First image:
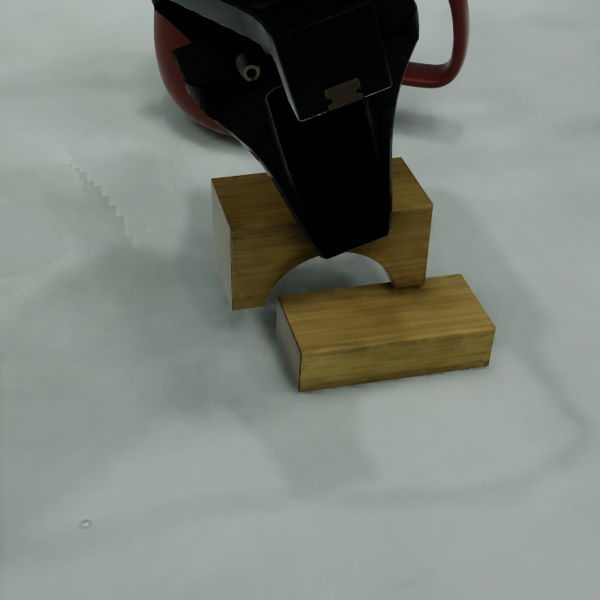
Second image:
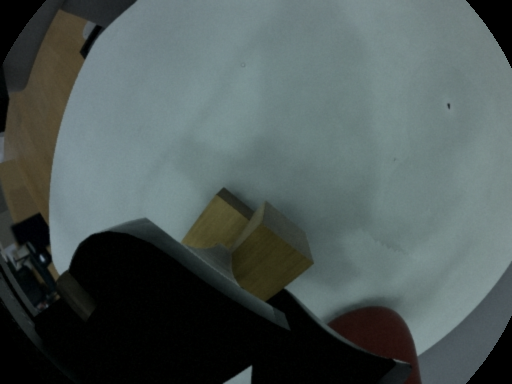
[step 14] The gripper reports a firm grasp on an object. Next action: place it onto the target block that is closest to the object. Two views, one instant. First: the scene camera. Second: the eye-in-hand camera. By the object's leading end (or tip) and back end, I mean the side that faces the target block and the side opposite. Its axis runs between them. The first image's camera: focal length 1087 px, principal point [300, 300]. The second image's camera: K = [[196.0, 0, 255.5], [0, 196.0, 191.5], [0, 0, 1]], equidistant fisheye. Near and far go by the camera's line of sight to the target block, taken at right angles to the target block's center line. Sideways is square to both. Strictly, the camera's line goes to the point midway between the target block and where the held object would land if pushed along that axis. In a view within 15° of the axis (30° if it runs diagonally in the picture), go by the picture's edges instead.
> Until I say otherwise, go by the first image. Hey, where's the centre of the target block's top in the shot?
[385, 310]
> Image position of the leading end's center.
[317, 270]
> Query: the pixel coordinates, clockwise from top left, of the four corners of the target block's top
[275, 293], [461, 271], [498, 327], [300, 354]
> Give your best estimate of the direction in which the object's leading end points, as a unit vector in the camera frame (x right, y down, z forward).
[-0.02, 0.80, 0.60]
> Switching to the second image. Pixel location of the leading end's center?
[252, 252]
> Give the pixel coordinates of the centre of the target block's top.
[208, 243]
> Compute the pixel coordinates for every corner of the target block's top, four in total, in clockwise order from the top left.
[215, 192], [257, 226], [203, 280], [170, 255]
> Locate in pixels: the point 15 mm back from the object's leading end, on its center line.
[248, 268]
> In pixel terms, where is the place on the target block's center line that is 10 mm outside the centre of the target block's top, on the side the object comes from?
[202, 252]
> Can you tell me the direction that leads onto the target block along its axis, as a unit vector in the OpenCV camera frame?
[0.12, -0.29, 0.95]
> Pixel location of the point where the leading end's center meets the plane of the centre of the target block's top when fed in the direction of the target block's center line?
[252, 251]
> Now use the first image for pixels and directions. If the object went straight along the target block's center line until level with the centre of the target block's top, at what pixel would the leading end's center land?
[317, 272]
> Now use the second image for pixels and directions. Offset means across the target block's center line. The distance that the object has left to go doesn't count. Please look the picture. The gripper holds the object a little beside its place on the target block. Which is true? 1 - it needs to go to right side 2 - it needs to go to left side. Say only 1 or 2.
2
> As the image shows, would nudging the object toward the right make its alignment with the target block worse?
Yes
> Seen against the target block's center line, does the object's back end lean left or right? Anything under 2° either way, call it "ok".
ok
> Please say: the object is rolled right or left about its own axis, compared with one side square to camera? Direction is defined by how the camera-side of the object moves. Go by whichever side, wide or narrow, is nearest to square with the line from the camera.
right
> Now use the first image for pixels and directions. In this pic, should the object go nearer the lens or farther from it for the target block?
Nearer
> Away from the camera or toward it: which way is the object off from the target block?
away
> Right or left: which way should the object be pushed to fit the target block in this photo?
It should be pushed to the right.
